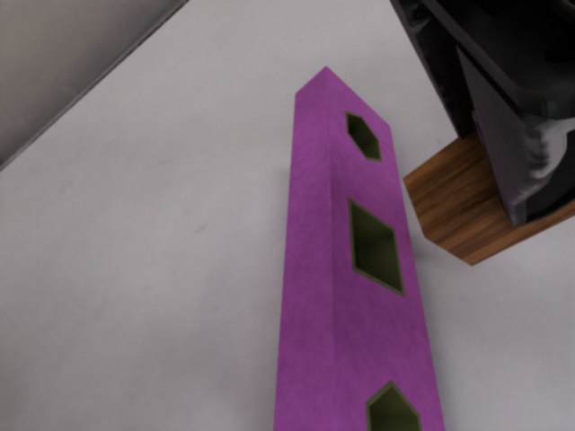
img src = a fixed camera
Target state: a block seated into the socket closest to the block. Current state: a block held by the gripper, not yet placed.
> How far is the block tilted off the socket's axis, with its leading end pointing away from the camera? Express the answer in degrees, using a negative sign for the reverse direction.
-1

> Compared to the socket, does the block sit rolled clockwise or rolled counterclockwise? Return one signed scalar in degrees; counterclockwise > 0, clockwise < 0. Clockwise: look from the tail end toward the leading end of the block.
0

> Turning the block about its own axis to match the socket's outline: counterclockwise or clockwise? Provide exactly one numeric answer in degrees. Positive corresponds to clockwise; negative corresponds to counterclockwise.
0

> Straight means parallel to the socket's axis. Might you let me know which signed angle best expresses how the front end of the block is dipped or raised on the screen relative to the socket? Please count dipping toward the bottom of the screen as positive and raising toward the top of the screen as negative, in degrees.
+9°

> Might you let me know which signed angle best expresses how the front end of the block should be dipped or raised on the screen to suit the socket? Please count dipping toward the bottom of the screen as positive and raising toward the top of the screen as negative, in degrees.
-9°

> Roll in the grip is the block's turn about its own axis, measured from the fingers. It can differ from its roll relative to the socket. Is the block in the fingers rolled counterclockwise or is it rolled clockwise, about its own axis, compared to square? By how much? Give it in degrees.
Clockwise, 9 degrees

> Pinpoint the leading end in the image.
(436, 221)

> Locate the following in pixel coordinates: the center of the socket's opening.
(376, 247)

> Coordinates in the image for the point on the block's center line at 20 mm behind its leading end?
(486, 190)

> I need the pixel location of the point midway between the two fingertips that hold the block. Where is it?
(533, 165)

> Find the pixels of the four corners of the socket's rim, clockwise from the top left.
(351, 202), (392, 231), (401, 292), (355, 267)

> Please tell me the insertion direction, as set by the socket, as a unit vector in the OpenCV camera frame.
[-0.67, 0.40, 0.62]

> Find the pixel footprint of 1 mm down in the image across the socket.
2.4

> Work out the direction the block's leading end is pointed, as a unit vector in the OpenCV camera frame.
[-0.62, 0.54, 0.57]

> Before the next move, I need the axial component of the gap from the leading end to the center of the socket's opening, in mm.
26.8 mm

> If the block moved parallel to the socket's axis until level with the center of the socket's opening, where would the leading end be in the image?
(376, 246)

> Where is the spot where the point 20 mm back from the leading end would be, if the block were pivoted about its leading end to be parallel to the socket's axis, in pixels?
(491, 198)
